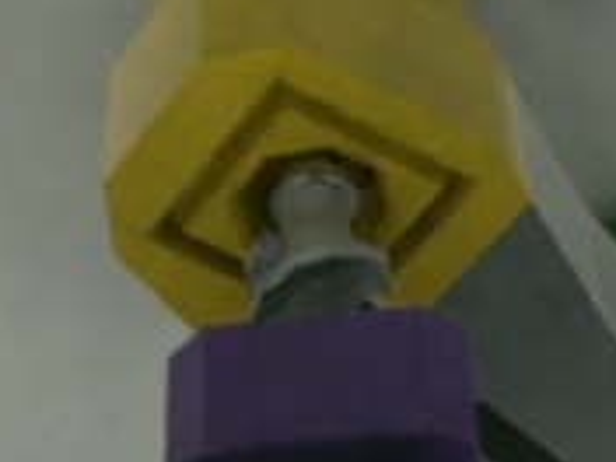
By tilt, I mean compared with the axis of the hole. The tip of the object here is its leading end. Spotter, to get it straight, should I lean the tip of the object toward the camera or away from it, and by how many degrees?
Away from the camera, 4.4°
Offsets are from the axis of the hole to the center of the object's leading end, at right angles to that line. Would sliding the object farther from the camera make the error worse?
No
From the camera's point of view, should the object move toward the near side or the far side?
Toward the far side.
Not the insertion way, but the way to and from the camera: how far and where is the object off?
4.4 mm too close to the camera
